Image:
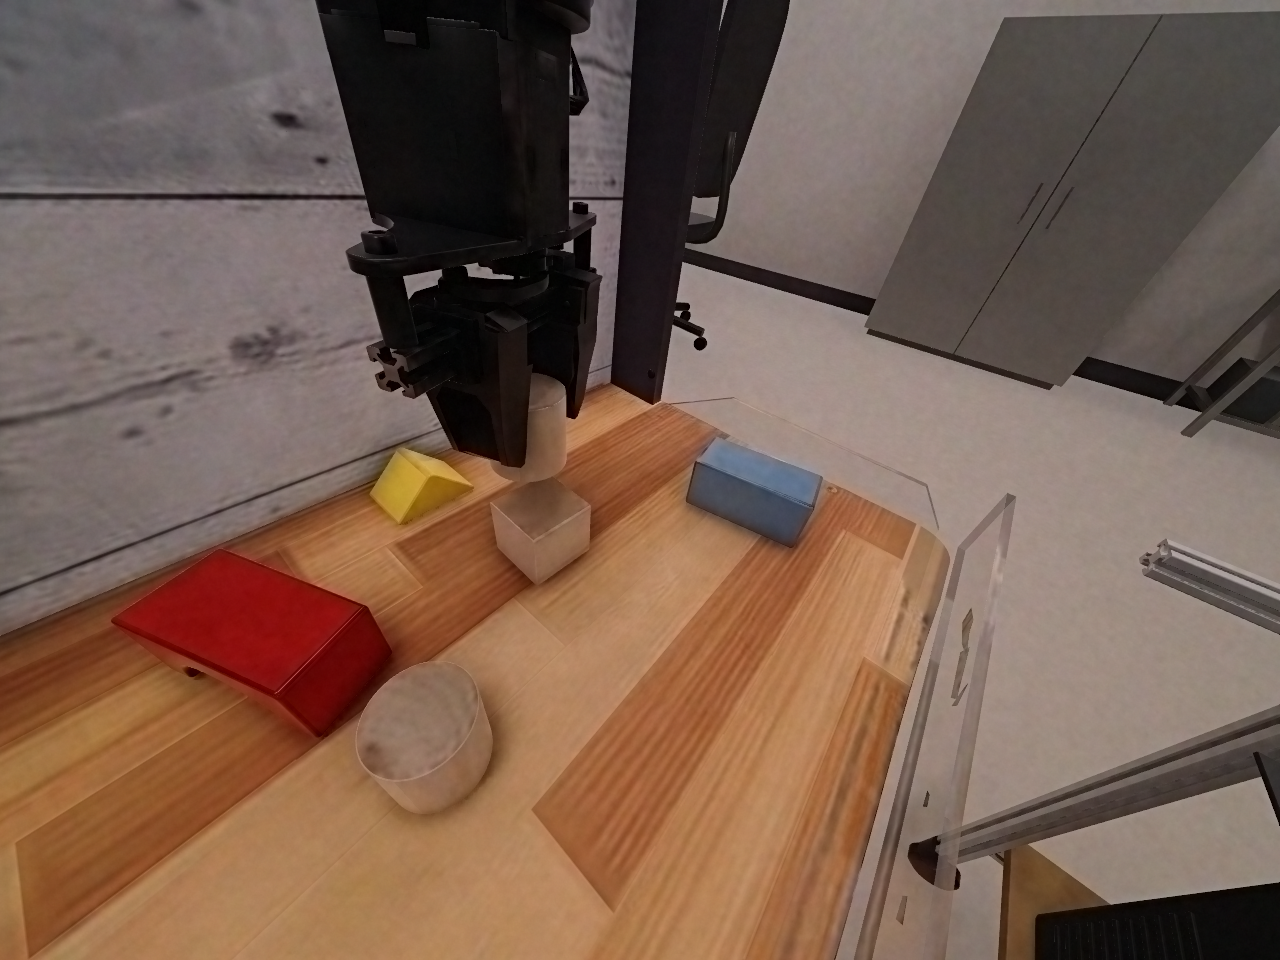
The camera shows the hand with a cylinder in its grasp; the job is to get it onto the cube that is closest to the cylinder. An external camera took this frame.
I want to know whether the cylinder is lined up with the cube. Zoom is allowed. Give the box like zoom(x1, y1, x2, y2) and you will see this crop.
zoom(470, 390, 670, 590)
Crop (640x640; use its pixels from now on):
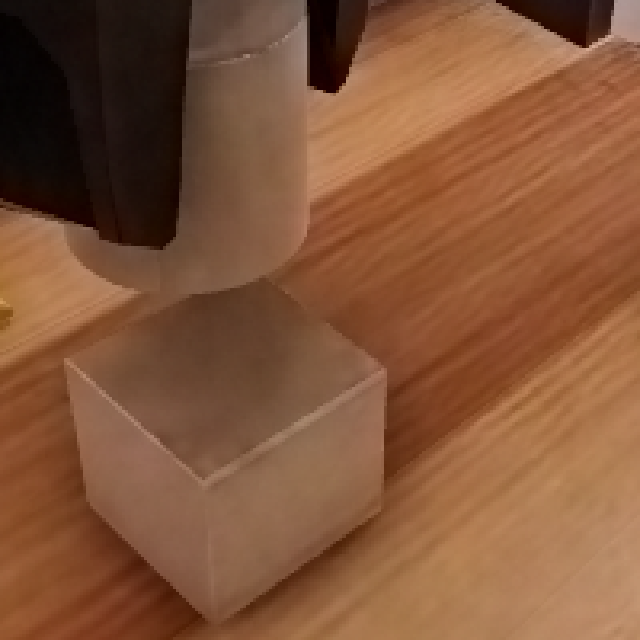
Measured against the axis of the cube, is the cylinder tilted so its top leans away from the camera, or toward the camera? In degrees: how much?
1 degree away
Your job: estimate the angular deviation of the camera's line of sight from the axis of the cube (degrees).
47
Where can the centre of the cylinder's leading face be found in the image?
(189, 221)
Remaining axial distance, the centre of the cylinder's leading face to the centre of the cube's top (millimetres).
19 mm
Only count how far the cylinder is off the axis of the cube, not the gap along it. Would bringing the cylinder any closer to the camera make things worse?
No
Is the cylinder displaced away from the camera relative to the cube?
Yes
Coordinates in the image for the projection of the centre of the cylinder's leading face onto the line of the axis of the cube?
(220, 242)
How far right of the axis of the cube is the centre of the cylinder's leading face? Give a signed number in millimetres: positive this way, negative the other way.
-3
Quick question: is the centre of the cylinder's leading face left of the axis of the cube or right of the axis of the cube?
Left
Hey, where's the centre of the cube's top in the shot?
(227, 361)
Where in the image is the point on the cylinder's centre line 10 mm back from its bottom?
(183, 152)
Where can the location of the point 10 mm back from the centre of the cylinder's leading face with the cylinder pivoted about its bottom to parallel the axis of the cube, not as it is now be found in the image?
(183, 153)
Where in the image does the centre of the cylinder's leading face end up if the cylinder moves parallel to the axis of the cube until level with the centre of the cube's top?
(198, 339)
